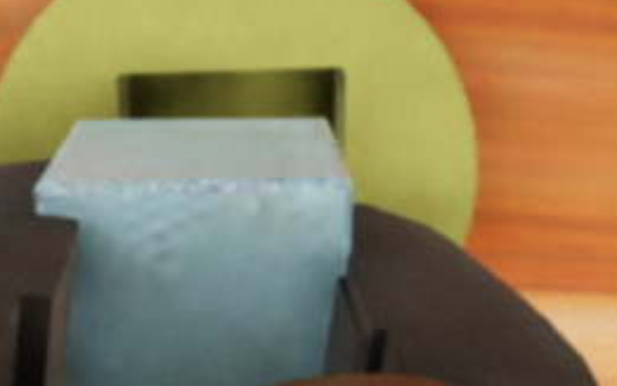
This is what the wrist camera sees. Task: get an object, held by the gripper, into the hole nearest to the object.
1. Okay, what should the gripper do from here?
Move the object 3.8 mm right. Then push it straight in.
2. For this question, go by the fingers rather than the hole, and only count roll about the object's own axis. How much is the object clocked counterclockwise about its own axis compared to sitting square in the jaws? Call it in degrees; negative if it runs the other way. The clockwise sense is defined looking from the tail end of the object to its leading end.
7
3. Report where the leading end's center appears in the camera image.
[204, 239]
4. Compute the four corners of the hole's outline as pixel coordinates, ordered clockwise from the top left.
[115, 72], [344, 67], [345, 287], [129, 295]
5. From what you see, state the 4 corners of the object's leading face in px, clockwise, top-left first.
[75, 115], [327, 116], [322, 353], [85, 358]
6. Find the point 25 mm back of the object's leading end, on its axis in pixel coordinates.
[200, 323]
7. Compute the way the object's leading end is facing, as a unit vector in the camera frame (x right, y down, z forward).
[-0.10, -0.27, 0.96]
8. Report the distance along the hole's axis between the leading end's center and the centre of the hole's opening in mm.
27.4 mm
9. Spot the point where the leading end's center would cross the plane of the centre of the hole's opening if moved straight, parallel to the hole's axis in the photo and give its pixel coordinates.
[208, 177]
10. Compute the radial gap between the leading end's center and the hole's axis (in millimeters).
3.9 mm
